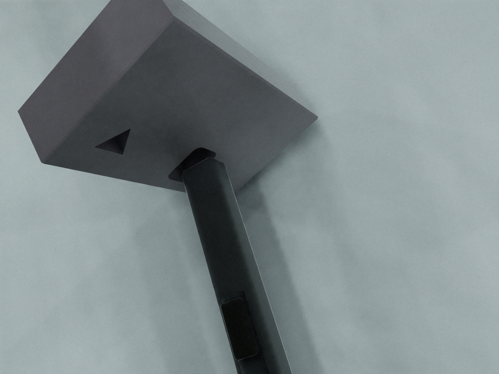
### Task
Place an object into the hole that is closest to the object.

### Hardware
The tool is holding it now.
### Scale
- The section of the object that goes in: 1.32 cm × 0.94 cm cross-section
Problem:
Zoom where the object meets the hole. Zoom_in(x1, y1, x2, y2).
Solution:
zoom_in(120, 100, 340, 320)
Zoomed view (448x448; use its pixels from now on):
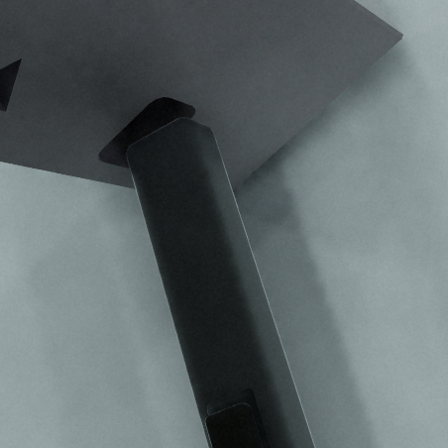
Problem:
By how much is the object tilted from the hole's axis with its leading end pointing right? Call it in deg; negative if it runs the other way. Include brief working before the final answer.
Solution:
Leading end at (166, 134)
30 mm back along its center line: (219, 307)
If it were straight, that would be at (261, 284)
The difference has a component of 48.9 px left
At about 6.7 px/mm, that's 48.9 / 6.7 = 7.3 mm
Its tail end leans asin(7.3 / 30) = 14° that way, so its leading end points right
So: 14
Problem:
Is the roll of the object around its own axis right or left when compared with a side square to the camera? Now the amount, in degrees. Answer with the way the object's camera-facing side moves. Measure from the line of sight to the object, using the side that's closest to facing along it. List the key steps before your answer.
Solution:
Across its leading end, its midline runs from (136, 152) to (198, 115)
Square to the camera, that would run from (128, 145) to (205, 122)
So it's rolled about 30° left
So: Left, 30 deg
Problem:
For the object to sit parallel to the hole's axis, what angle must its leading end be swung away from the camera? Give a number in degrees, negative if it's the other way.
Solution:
3
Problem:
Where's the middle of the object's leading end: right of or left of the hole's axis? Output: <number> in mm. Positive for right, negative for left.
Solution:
2.6
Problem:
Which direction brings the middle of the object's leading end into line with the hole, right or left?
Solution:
Left
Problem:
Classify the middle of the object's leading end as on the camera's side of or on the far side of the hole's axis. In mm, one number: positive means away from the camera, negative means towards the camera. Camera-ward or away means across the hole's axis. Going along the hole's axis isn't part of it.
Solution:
-2.9
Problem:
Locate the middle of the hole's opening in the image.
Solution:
(147, 133)
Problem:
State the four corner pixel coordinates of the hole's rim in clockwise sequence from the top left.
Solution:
(91, 159), (159, 94), (201, 108), (136, 170)
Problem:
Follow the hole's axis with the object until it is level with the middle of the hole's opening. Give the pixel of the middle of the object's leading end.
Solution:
(156, 117)
